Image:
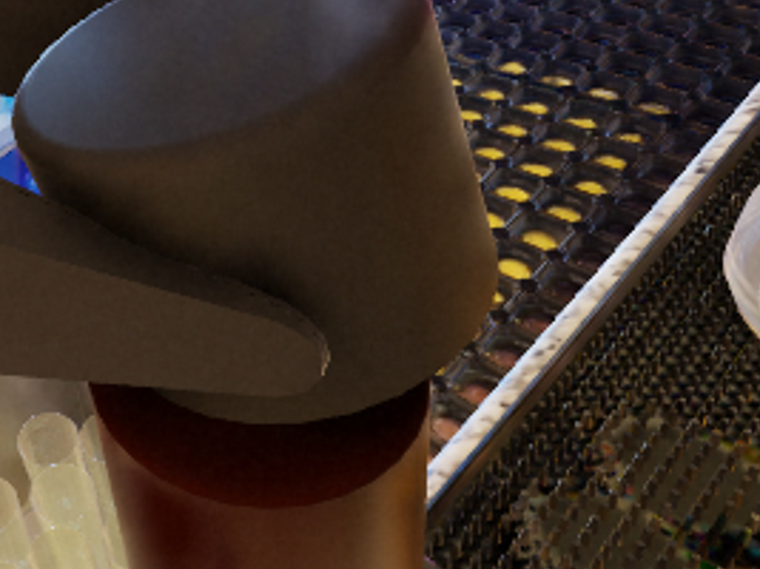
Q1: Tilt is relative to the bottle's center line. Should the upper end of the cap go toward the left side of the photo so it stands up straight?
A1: No
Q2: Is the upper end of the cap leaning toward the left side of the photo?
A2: Yes
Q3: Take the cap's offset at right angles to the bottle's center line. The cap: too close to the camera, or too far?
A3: Too far
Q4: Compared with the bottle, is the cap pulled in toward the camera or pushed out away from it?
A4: Pushed out
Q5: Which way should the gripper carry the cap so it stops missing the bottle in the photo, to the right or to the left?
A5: It should carry it to the left.
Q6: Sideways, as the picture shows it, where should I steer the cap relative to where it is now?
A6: Further left
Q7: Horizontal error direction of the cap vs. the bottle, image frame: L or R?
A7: R
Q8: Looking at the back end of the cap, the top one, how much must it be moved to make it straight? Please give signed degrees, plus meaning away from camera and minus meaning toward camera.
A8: -5°
